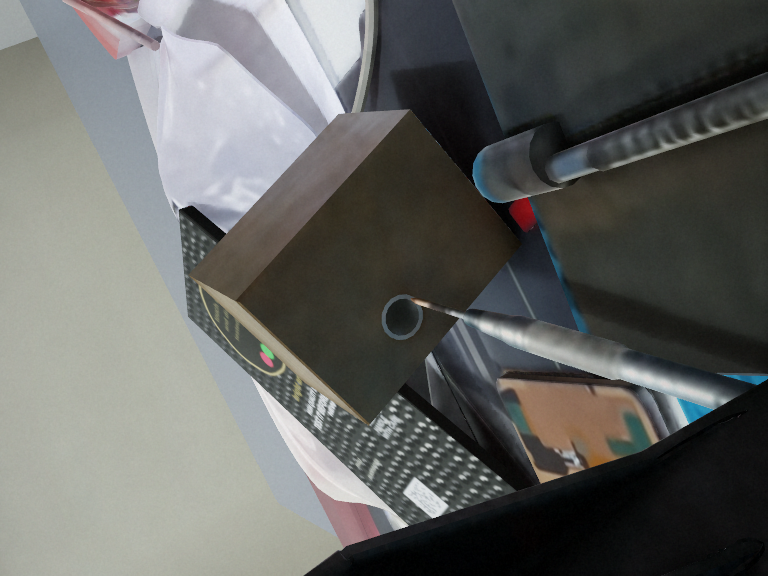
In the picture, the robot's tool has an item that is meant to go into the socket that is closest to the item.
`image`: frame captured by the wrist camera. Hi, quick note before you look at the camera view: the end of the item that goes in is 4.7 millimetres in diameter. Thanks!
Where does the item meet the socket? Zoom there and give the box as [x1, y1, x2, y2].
[350, 220, 480, 350]
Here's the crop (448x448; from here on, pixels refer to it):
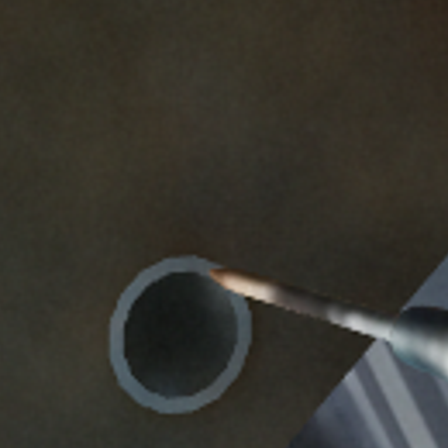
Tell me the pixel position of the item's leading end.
(211, 272)
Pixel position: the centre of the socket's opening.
(180, 335)
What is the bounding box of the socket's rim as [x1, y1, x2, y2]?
[123, 271, 237, 398]
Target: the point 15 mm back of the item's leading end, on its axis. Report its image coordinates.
(329, 308)
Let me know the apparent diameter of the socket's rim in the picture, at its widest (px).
130
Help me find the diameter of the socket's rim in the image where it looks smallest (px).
112
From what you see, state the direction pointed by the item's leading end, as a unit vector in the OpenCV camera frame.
[-0.52, -0.15, 0.84]
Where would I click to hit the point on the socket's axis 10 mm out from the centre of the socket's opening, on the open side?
(244, 360)
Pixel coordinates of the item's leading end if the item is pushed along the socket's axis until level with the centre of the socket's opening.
(199, 268)
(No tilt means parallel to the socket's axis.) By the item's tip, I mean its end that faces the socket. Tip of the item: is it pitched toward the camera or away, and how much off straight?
Toward, 5°
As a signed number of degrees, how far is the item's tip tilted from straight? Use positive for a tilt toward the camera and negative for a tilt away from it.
+5°
